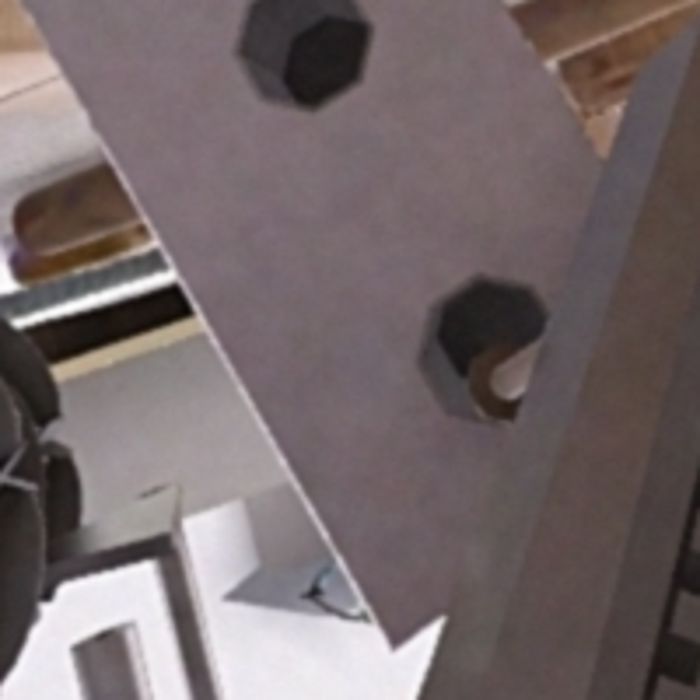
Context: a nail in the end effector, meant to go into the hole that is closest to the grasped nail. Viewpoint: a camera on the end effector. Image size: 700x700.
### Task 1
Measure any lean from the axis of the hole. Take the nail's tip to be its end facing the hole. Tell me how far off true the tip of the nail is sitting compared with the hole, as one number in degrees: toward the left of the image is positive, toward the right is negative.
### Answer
16.0°

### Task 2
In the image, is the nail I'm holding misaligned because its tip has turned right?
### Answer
No

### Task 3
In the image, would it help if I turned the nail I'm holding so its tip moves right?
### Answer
Yes

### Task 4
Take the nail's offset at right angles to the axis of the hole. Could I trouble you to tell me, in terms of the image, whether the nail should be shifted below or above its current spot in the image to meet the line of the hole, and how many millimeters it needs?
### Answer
Above, 3 mm

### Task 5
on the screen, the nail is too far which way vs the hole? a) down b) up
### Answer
a

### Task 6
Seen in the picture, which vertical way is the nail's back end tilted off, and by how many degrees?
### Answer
Up, 14.3°

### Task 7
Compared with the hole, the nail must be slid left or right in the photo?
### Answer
Left

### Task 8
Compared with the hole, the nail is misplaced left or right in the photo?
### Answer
Right

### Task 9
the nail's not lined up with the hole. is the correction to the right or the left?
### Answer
to the left
